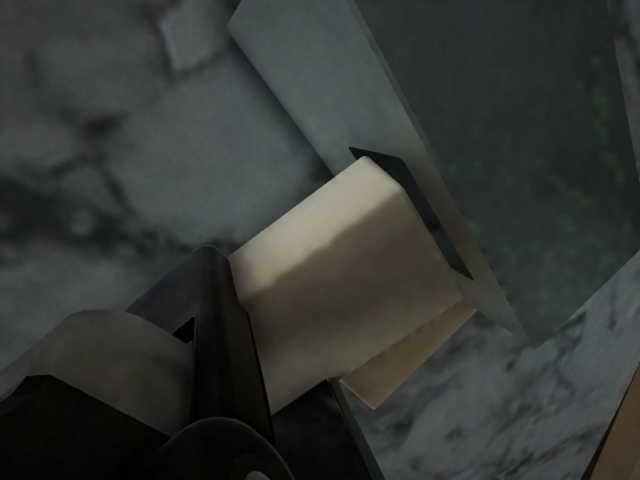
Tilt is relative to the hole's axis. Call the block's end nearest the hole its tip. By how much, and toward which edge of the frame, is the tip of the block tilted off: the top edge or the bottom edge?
8° toward the bottom edge
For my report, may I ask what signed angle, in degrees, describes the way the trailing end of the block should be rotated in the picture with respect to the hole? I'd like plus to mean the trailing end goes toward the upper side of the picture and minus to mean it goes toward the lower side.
-8°
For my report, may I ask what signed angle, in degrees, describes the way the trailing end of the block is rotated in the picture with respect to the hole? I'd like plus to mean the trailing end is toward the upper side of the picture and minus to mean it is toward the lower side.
+8°
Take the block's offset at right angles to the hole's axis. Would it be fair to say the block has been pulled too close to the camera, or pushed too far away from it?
pulled
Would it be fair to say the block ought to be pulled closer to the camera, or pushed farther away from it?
pushed
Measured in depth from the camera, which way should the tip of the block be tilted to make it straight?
Away from the camera
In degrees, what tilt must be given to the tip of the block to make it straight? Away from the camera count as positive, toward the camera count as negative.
+9°
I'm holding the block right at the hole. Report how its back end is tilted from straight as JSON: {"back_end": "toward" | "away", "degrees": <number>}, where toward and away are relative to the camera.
{"back_end": "away", "degrees": 9}
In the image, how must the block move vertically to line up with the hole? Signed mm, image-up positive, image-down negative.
+2.5 mm
